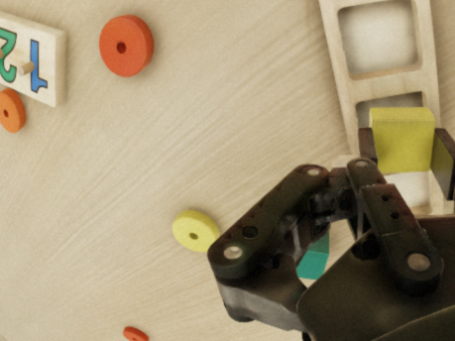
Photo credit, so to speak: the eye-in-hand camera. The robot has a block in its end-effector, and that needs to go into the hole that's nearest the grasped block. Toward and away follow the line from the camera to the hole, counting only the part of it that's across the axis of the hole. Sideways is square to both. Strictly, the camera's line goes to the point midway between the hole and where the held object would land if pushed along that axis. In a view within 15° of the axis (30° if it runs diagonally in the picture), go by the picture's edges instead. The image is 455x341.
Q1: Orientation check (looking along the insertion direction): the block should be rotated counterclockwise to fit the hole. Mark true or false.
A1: True

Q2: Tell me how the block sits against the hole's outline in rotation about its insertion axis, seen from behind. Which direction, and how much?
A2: Clockwise, 10 degrees

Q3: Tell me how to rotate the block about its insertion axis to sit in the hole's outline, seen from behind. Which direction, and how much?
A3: Counterclockwise, 10 degrees

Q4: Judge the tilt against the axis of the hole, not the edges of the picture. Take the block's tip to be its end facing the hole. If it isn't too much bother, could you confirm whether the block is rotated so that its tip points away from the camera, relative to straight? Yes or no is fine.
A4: Yes

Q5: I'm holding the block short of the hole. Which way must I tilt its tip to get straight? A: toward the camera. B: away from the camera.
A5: A

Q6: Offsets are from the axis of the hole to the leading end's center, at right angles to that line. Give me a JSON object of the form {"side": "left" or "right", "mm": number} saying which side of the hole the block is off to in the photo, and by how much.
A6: {"side": "right", "mm": 0.8}

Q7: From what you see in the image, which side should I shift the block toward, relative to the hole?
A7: The left

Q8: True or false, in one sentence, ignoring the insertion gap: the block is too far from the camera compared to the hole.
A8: True, it is too far from the camera.

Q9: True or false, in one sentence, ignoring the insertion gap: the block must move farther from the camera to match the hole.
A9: False, it must not move farther from the camera.
